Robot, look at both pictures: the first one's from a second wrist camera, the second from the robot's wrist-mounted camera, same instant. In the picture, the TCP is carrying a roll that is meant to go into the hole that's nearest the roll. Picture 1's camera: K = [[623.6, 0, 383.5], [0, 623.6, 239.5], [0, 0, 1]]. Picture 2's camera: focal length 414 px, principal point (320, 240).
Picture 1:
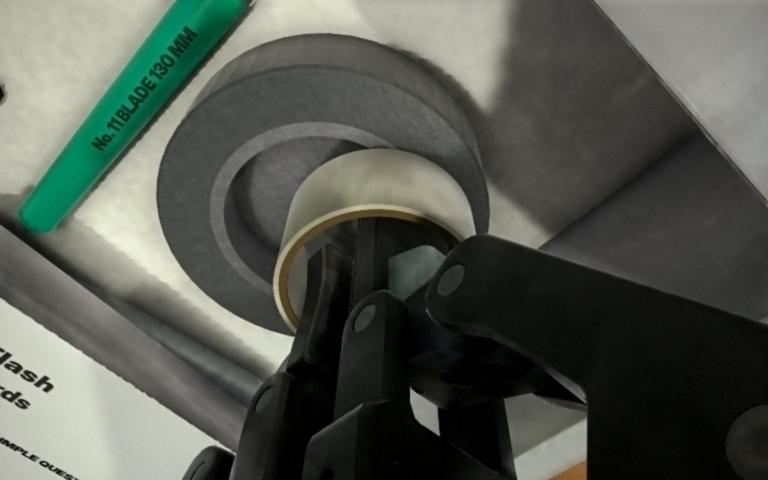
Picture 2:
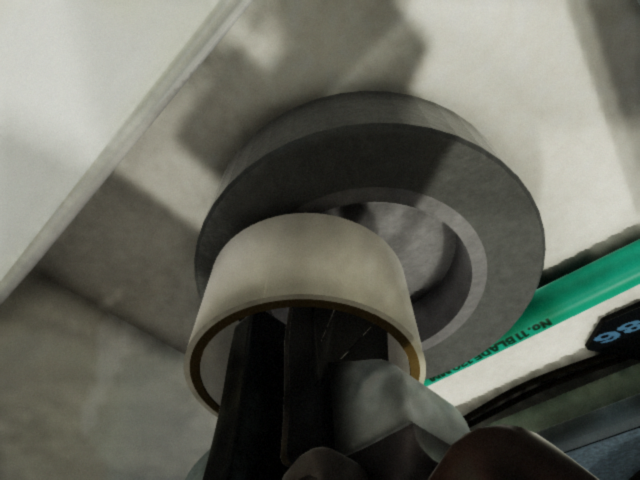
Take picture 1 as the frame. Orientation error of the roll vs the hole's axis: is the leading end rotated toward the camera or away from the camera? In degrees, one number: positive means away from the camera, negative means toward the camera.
1
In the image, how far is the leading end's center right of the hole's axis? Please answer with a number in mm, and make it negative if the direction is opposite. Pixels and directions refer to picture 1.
13.9
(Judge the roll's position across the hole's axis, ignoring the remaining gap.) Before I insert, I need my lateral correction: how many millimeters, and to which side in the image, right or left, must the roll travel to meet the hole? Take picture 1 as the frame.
13.9 mm, left
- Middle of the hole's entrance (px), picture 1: (323, 225)
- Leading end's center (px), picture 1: (380, 231)
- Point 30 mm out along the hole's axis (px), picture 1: (310, 309)
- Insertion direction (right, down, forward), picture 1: [0.02, -0.59, 0.81]
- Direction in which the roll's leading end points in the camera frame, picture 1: [0.01, -0.58, 0.81]
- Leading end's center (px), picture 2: (308, 293)
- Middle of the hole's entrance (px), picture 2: (367, 290)
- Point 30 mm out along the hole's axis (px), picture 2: (383, 405)
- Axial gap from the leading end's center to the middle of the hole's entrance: 2.1 mm
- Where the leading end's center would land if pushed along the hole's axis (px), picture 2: (308, 287)
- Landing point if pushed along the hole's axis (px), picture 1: (380, 226)
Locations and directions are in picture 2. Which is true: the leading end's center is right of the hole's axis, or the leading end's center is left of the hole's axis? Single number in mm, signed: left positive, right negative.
13.9
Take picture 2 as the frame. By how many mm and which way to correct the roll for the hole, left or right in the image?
13.9 mm right
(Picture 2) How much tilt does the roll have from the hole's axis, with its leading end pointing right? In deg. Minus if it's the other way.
0
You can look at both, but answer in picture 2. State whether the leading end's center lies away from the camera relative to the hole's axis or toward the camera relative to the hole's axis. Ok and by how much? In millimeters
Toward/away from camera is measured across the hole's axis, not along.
Toward, 1.8 mm
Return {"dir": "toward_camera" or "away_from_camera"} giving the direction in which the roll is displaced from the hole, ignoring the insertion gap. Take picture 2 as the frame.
{"dir": "toward_camera"}
